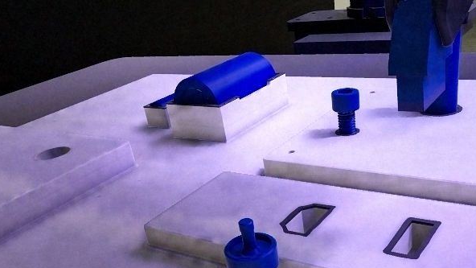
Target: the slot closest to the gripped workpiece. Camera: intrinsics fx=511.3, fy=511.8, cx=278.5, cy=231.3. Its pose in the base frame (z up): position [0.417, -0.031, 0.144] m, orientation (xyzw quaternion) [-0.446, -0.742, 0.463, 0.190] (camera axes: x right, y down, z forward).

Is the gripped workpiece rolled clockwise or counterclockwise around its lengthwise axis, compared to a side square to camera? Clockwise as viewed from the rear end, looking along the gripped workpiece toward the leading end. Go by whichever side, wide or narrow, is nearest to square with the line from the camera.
Clockwise

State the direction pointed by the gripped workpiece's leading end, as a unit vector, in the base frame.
[-0.01, 0.02, -1.00]

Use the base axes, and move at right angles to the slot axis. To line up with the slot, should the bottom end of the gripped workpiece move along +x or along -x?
+x

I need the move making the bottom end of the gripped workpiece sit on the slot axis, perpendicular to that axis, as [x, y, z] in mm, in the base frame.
[2.2, -1.9, 0.0]

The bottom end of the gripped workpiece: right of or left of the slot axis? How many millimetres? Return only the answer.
Right, 2.5 mm

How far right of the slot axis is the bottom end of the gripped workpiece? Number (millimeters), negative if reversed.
2.5

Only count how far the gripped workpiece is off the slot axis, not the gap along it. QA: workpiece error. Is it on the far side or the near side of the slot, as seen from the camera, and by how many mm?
Far side, 1.4 mm

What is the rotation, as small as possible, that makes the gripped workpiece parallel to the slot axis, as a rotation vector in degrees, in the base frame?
[-1, -1, 0]

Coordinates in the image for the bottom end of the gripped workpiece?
(422, 99)

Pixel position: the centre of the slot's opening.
(412, 237)

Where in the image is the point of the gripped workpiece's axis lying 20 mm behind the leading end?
(421, 19)

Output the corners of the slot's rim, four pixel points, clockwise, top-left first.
(411, 220), (434, 224), (413, 256), (388, 251)

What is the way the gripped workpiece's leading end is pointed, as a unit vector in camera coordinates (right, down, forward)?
[0.15, 0.85, 0.50]

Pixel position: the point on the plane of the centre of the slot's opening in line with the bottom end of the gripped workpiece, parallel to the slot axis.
(421, 234)
